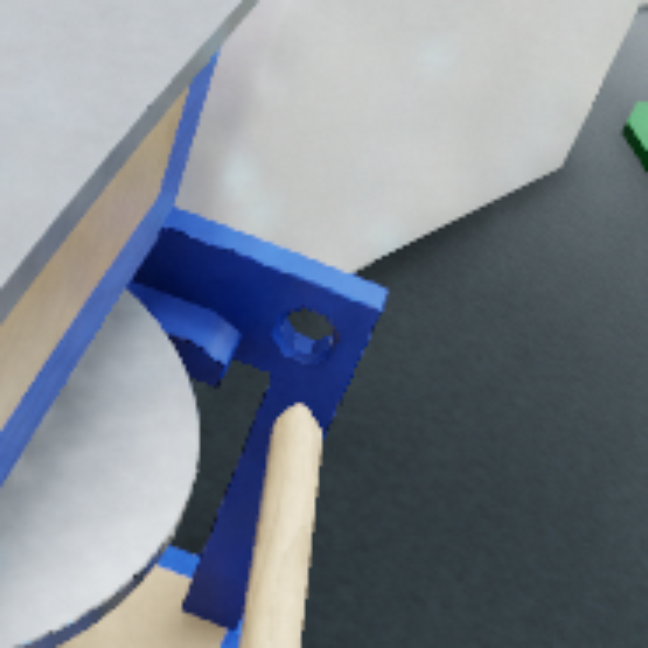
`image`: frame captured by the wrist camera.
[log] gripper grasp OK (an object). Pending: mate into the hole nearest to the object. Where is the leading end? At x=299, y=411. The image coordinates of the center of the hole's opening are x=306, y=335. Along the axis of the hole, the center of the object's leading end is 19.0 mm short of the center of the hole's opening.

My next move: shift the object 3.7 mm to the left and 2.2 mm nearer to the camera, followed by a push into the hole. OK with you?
No. Swing the object's back end 8 degrees to the left and 3 degrees further from the camera, pivoting on its leading end. Then make that move, and guide it straight in.
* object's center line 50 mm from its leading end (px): x=272, y=623
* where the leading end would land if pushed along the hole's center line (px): x=321, y=351
